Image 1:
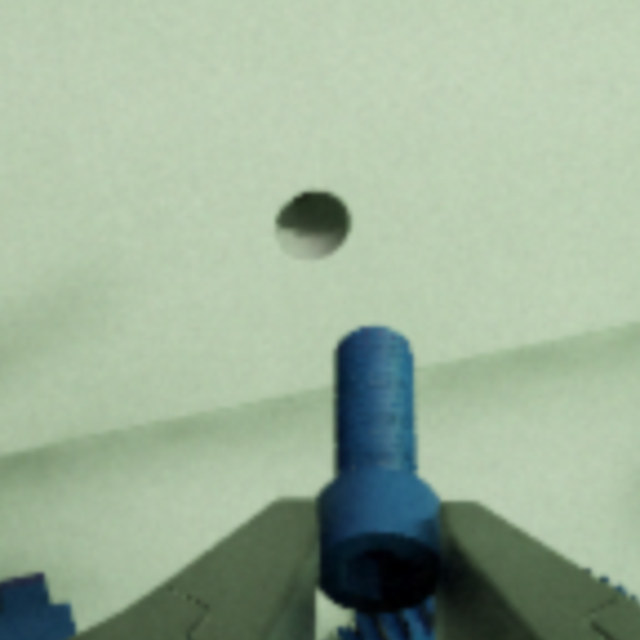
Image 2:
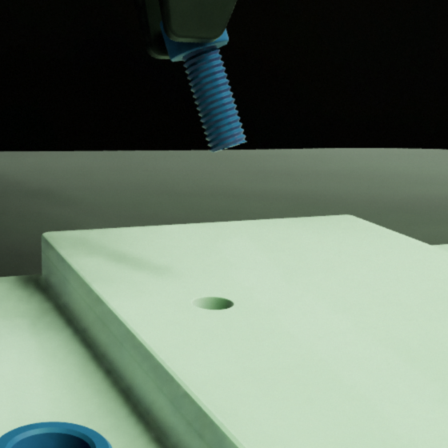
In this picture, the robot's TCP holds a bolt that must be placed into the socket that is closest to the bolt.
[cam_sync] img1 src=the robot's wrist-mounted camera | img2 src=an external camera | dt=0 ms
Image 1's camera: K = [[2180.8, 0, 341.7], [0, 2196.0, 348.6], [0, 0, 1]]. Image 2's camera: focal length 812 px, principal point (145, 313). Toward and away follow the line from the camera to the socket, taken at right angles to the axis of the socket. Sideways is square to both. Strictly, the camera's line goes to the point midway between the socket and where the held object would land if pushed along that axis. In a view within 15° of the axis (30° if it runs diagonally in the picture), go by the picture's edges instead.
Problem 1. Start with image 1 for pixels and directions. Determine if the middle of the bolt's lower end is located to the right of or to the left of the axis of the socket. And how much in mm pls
left, 1 mm

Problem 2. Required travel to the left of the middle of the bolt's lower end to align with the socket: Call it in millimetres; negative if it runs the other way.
-1

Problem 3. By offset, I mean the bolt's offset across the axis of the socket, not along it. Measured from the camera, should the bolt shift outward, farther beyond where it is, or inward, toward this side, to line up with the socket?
Outward

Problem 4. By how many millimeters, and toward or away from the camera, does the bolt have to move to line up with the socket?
3 mm away from the camera.

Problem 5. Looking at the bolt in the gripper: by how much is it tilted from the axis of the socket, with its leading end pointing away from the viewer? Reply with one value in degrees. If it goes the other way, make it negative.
-9

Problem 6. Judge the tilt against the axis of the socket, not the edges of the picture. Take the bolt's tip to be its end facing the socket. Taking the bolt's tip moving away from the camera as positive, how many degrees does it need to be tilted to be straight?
9°

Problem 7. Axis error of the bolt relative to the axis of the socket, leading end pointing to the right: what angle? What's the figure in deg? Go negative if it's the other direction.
19
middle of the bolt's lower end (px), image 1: (373, 353)
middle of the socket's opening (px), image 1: (312, 227)
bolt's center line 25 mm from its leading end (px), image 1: (379, 545)
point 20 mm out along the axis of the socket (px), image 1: (357, 309)
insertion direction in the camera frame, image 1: [-0.26, -0.49, 0.83]
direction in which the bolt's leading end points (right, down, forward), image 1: [-0.01, -0.72, 0.69]
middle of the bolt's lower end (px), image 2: (228, 147)
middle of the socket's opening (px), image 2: (212, 302)
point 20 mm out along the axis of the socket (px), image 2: (217, 213)
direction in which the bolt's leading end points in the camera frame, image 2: [0.30, 0.94, 0.15]
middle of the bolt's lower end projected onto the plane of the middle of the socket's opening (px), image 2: (220, 299)
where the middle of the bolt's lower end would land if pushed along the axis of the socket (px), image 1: (295, 209)
